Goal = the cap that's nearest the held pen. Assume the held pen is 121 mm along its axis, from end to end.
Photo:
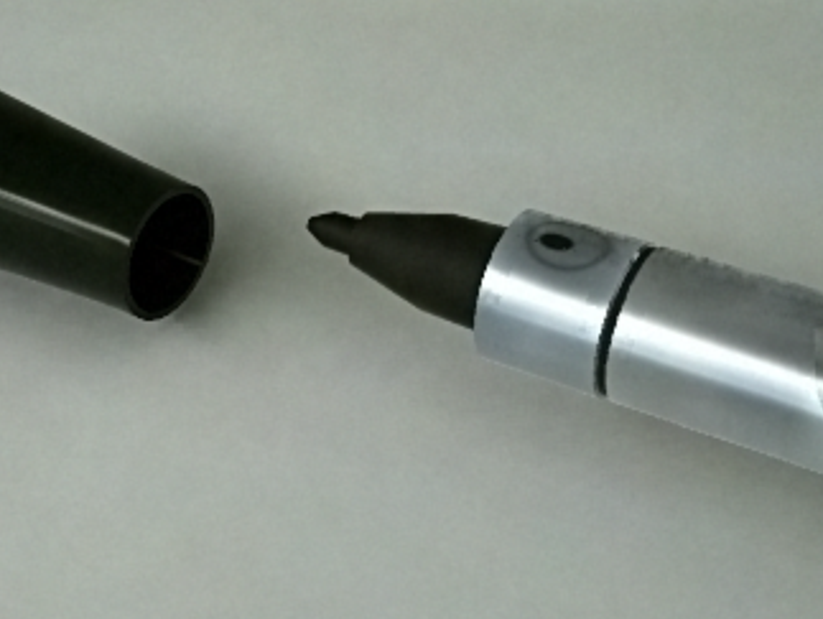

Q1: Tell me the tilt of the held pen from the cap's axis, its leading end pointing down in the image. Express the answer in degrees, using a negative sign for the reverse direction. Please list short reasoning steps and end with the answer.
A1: Leading end at (308, 222)
50 mm back along its center line: (776, 367)
If it were straight, that would be at (763, 402)
The difference has a component of 36.6 px up in the image
At about 11.18 px/mm, that's 36.6 / 11.18 = 3.3 mm
Its tail end leans asin(3.3 / 50) = 4° that way, so its leading end points down in the image
Answer: 4

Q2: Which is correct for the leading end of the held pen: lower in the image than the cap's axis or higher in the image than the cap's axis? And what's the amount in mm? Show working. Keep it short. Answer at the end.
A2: Leading end at (308, 222), cap at (169, 253)
Gap along the axis ≈ 11.4 mm
Pushed straight in, it lands at (223, 189)
Its miss has a component of 79.7 px up in the image
Scale that way ≈ 9.17 px/mm
Offset = 79.7 / 9.17 = 8.7 mm
Answer: Higher, 8.7 mm

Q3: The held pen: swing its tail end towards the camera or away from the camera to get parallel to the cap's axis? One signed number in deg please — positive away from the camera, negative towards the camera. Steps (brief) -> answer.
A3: If it were straight, the held pen would be seen about 62° from end-on
It's seen about 61° from end-on
Its tail end leans 62 - 61 = 1° towards the camera, so its leading end points away from the camera
Answer: 1

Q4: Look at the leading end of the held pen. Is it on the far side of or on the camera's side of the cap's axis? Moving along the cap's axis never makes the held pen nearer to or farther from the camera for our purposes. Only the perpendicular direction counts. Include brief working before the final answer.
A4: Leading end at (308, 222), cap at (169, 253)
Gap along the axis ≈ 11.4 mm
Pushed straight in, it lands at (223, 189)
Its miss has a component of 26.0 px away from the camera
Scale that way ≈ 4.9 px/mm
Offset = 26.0 / 4.9 = 5.3 mm
Answer: Far side

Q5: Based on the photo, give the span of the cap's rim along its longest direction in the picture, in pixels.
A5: 125 px

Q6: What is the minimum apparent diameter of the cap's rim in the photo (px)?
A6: 69 px

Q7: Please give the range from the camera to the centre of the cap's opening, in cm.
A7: 14.7 cm

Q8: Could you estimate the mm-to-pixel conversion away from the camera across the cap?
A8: 5.1
